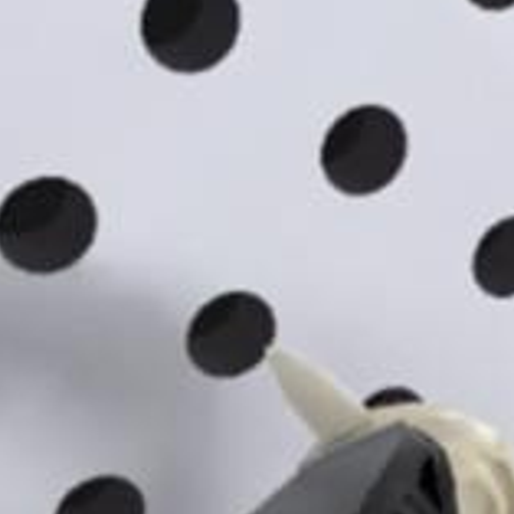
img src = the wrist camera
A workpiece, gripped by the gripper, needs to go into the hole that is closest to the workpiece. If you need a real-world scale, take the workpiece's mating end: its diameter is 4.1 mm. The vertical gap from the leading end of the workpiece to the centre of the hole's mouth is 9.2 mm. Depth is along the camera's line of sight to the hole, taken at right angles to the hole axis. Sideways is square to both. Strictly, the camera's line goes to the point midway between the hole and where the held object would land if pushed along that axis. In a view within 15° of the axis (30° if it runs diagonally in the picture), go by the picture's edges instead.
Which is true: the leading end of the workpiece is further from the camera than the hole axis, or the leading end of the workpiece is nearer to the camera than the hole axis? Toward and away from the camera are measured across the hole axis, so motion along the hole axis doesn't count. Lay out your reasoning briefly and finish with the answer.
Leading end at (264, 345), hole at (231, 335)
Gap along the axis ≈ 9.2 mm
Pushed straight in, it lands at (232, 310)
Its miss has a component of 17.8 px nearer to the camera
Scale that way ≈ 7.96 px/mm
Offset = 17.8 / 7.96 = 2.2 mm
=> nearer
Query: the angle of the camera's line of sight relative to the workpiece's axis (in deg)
34 deg
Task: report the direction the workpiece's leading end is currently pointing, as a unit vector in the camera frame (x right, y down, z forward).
[-0.47, -0.37, 0.80]
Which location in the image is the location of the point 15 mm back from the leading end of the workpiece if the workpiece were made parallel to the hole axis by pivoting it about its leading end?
(322, 410)
